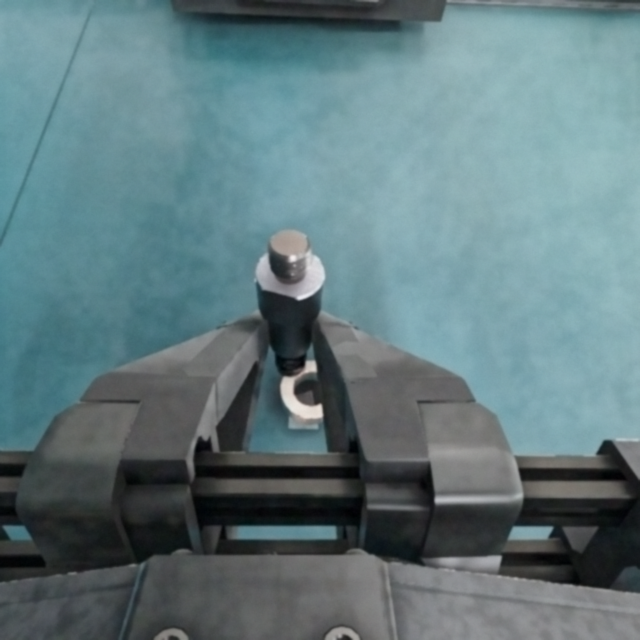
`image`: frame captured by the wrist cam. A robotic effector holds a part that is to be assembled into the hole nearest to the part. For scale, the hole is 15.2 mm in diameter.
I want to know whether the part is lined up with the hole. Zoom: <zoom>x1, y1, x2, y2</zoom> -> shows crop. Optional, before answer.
<zoom>220, 290, 360, 430</zoom>
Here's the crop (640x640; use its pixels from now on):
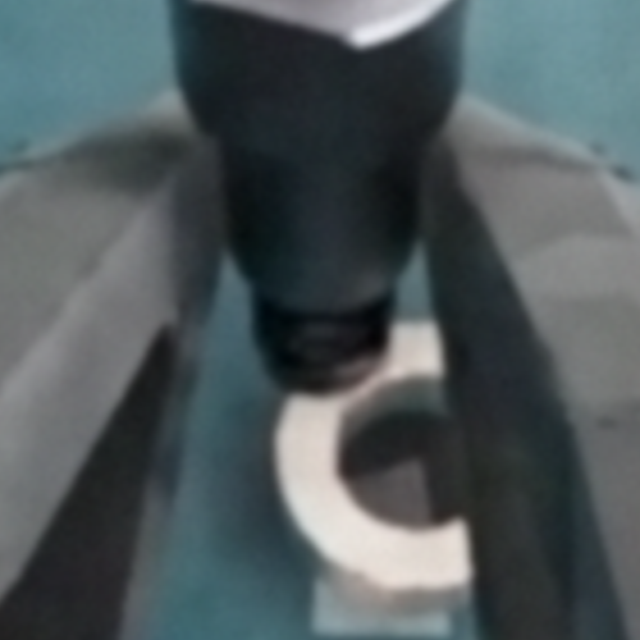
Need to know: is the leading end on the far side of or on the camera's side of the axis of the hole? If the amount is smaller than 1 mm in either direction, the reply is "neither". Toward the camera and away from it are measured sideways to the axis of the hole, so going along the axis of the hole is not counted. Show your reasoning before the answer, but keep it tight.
Leading end at (325, 348), hole at (416, 451)
Gap along the axis ≈ 16.6 mm
Pushed straight in, it lands at (326, 419)
Its miss has a component of 29.6 px away from the camera
Scale that way ≈ 10.4 px/mm
Offset = 29.6 / 10.4 = 2.8 mm
=> far side
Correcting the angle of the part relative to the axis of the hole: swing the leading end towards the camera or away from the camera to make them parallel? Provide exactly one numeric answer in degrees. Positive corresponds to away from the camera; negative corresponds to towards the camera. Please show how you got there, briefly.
If it were straight, the part would be seen about 23° from end-on
It's seen about 29° from end-on
Its upper end leans 29 - 23 = 6° away from the camera, so its leading end points towards the camera
=> 6
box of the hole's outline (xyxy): [331, 372, 500, 532]
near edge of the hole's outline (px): (414, 533)
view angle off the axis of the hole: 20 degrees
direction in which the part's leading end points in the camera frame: [-0.05, 0.57, 0.82]
